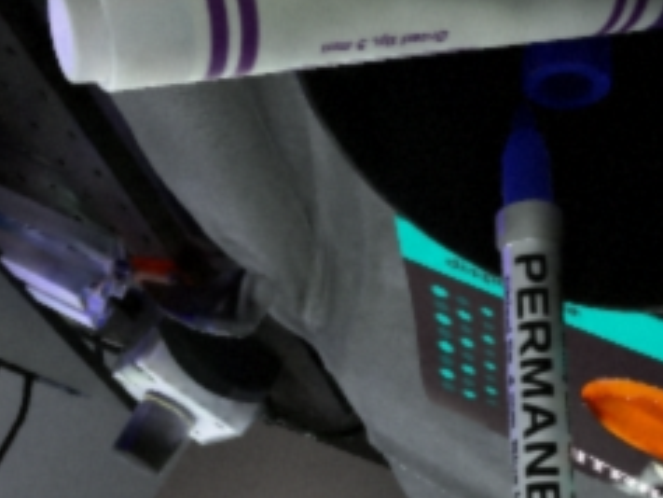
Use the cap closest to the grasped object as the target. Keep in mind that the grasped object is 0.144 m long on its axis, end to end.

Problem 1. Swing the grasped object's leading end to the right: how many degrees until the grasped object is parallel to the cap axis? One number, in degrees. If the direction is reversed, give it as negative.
5

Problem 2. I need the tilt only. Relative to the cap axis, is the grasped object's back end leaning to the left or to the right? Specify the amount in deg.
right, 5 deg

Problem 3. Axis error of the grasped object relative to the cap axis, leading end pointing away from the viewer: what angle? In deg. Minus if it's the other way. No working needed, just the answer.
6

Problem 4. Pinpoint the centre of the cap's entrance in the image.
[565, 87]

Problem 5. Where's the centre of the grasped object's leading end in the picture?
[522, 104]

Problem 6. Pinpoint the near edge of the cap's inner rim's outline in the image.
[566, 73]

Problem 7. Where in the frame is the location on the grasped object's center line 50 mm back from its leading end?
[536, 360]

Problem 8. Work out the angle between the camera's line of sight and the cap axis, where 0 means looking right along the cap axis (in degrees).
60 deg

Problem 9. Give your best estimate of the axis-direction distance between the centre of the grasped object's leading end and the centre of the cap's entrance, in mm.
3.3 mm

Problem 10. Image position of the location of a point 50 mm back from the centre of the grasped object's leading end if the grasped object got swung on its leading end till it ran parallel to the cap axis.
[507, 371]

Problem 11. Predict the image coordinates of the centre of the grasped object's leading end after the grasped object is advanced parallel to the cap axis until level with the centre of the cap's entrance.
[523, 87]
